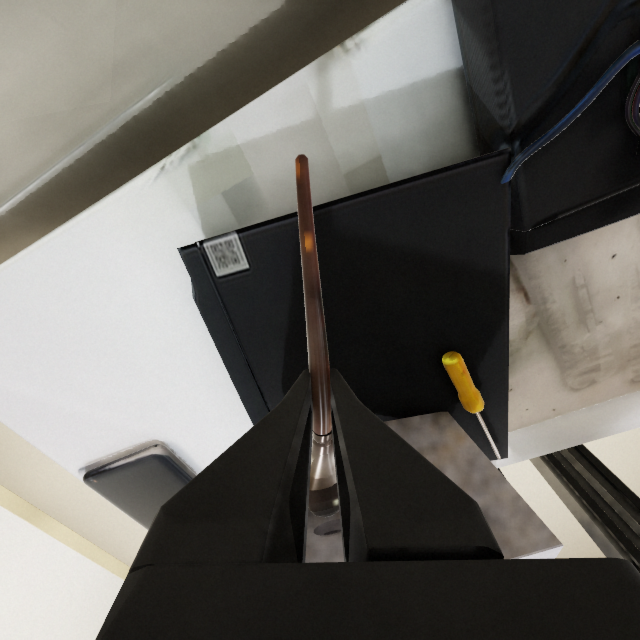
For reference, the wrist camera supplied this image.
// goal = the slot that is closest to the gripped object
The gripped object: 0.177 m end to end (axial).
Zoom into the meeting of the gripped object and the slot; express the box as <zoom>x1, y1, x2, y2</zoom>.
<zoom>260, 420, 410, 570</zoom>
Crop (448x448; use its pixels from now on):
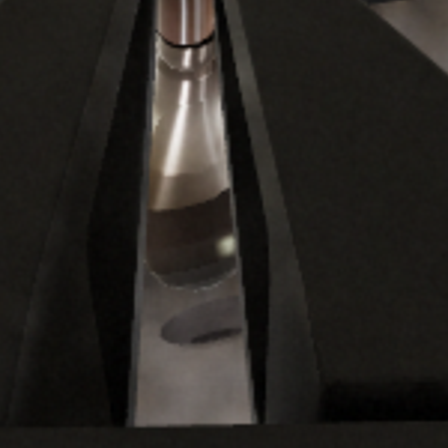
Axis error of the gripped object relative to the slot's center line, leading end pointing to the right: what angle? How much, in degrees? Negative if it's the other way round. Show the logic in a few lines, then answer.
Leading end at (206, 285)
50 mm back along its center line: (193, 110)
If it were straight, that would be at (202, 106)
The difference has a component of 8.8 px to the left
At about 6.03 px/mm, that's 8.8 / 6.03 = 1.5 mm
Its tail end leans asin(1.5 / 50) = 2° that way, so its leading end points to the right
So: 2
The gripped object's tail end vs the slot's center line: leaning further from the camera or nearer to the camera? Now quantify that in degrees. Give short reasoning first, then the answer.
If it were straight, the gripped object would be seen about 29° from end-on
It's seen about 28° from end-on
Its tail end leans 29 - 28 = 1° nearer to the camera, so its leading end points further from the camera
So: nearer, 1°
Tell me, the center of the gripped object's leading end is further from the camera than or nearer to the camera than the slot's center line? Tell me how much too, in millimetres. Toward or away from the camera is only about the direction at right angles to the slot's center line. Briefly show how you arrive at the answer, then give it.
Leading end at (206, 285), slot at (216, 319)
Gap along the axis ≈ 4.4 mm
Pushed straight in, it lands at (206, 299)
Its miss has a component of 20.1 px further from the camera
Scale that way ≈ 5.8 px/mm
Offset = 20.1 / 5.8 = 3.5 mm
So: further, 3.5 mm
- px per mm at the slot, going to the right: 5.2
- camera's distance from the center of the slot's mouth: 19.1 cm
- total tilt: 2°
